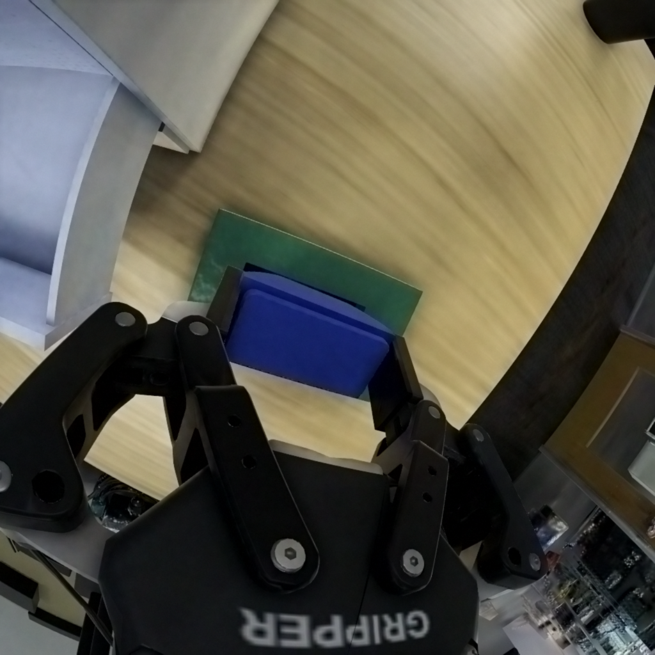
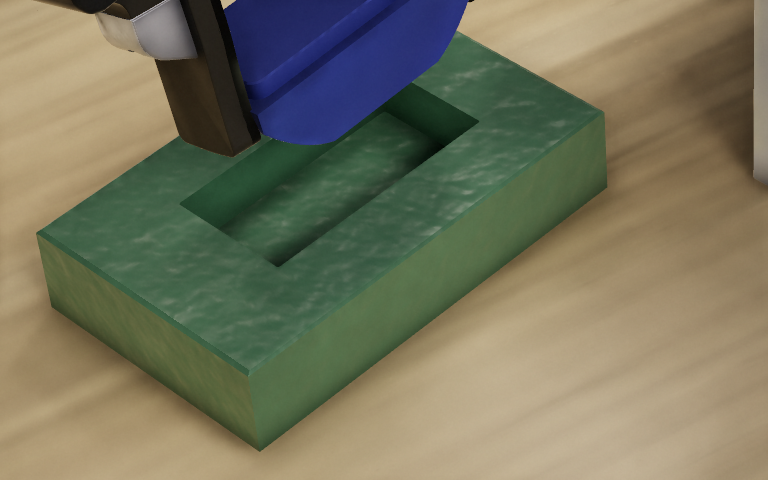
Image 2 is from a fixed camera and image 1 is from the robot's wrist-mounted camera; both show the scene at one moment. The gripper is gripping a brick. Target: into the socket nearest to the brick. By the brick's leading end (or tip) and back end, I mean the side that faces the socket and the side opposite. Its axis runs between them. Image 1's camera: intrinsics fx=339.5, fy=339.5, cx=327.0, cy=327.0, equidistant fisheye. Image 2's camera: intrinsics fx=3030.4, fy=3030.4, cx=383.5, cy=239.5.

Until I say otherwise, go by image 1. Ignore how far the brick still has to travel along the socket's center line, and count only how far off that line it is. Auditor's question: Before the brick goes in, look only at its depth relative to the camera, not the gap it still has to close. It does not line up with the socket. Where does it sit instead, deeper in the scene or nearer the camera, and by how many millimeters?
Nearer the camera, 4.3 mm
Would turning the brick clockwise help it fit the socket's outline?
No.
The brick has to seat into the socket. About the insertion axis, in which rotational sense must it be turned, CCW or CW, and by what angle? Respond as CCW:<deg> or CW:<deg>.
CCW:2.8
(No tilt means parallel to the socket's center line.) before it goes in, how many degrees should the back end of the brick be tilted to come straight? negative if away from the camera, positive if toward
+8.1°
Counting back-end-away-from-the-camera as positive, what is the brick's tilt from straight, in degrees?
8.1 degrees
